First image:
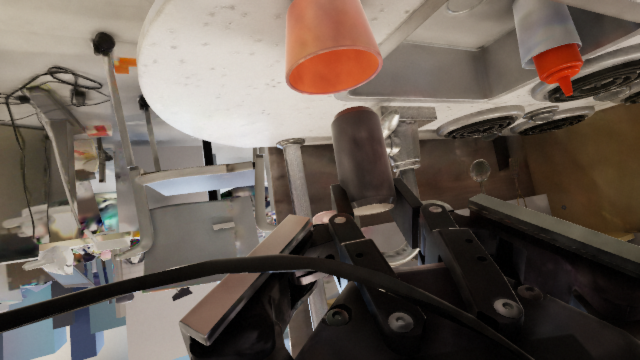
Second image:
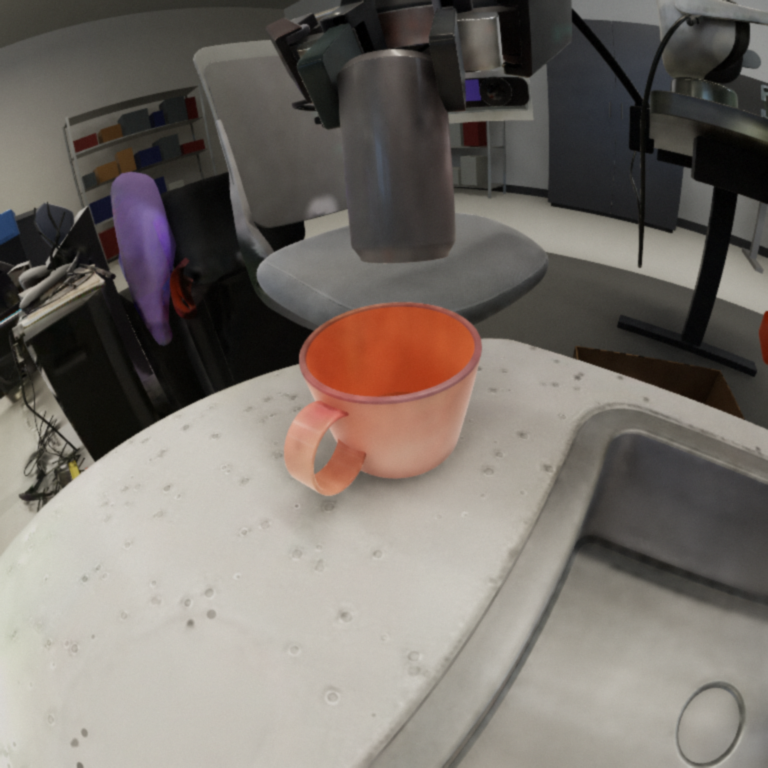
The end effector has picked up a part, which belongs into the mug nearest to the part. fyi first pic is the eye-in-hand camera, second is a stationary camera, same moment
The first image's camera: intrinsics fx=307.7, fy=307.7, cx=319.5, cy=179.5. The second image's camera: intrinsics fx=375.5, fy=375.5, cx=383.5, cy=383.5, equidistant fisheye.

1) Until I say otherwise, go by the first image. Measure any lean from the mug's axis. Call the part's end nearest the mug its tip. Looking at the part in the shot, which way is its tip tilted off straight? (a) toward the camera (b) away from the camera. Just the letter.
b
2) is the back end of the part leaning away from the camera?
no
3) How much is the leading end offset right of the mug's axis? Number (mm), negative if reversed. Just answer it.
6.8
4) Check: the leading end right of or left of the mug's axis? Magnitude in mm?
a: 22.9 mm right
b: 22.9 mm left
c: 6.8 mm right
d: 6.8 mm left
c
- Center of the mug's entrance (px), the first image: (334, 74)
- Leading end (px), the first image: (353, 117)
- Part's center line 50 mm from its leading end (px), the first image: (369, 201)
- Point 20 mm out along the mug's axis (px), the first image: (339, 107)
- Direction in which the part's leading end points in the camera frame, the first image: [-0.13, -0.94, 0.32]
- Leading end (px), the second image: (404, 256)
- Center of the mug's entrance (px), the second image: (389, 341)
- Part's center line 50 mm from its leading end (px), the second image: (390, 80)
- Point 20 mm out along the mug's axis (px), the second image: (382, 281)
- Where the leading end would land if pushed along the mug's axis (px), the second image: (411, 341)
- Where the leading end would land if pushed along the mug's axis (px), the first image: (345, 72)
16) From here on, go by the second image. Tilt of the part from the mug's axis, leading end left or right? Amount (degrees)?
Left, 1°
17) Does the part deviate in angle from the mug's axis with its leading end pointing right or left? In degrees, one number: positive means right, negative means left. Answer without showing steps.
-1
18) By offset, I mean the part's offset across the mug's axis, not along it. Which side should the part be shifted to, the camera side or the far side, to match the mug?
The far side, 1.4 mm.
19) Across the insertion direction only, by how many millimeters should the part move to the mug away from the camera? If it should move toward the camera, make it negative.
+1.4 mm
